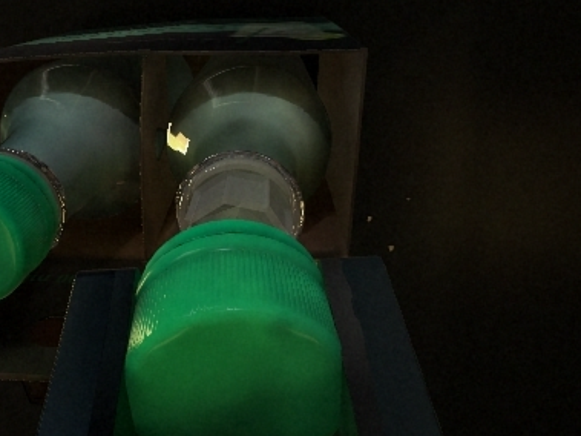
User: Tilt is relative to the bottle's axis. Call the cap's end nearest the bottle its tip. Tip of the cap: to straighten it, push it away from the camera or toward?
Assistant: Away

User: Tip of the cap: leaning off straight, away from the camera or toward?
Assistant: Toward

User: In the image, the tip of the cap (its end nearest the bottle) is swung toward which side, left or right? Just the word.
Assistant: left

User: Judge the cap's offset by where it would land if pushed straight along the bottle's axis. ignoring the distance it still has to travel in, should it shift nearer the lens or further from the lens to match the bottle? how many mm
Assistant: further from the lens, 4 mm

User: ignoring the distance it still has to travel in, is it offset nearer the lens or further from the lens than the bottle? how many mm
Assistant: nearer the lens, 4 mm
